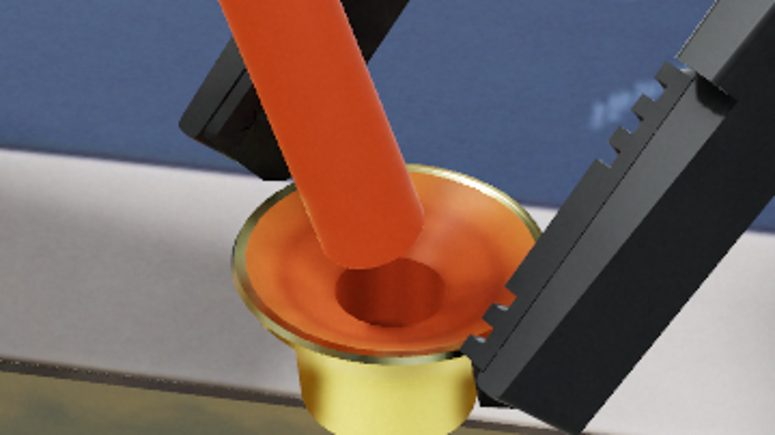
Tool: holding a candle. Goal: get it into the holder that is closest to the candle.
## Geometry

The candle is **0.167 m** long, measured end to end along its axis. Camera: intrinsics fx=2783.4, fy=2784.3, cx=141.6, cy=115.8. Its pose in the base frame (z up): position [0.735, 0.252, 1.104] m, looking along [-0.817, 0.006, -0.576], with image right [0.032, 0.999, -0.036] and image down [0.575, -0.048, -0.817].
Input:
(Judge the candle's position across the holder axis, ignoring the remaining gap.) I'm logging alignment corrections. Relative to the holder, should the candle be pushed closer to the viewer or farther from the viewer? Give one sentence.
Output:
It should be pushed farther from the viewer.

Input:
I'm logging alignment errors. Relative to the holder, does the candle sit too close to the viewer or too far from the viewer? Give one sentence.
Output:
It sits too close to the viewer.
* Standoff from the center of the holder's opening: 5.0 mm

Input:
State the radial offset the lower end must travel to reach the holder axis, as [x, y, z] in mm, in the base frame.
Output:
[-3.3, 2.0, 0.0]
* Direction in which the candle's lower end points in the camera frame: [0.36, 0.79, 0.49]

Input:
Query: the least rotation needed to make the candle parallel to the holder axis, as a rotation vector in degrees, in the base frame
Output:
[-19, 4, 0]

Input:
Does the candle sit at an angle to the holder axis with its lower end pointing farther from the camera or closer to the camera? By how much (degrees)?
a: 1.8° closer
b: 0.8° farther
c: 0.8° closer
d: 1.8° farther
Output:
a
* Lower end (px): (376, 238)
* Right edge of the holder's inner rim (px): (533, 258)

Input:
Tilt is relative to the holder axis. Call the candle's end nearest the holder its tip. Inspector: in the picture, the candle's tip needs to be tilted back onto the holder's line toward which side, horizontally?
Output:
Left

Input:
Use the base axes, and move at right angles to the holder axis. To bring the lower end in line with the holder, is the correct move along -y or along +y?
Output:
+y
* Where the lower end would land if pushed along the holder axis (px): (375, 274)
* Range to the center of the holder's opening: 30.6 cm
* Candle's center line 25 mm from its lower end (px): (299, 50)
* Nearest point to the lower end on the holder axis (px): (392, 218)

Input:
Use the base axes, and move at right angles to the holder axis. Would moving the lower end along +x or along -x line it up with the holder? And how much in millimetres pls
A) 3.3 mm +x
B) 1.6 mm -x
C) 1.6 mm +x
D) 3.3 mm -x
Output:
D
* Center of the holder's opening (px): (391, 255)

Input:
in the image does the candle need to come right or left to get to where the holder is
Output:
right

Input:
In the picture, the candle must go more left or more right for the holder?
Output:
More right
